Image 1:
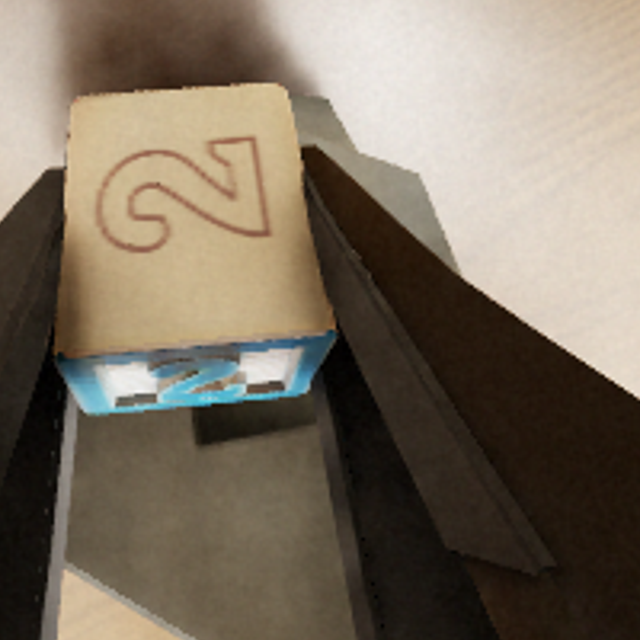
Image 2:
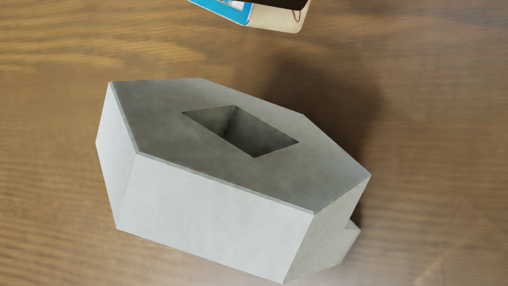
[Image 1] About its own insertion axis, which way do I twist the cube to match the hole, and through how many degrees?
Counterclockwise, through 4 degrees.

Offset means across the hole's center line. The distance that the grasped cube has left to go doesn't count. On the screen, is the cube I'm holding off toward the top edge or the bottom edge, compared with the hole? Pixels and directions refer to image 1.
bottom

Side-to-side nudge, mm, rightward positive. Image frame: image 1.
14.6 mm
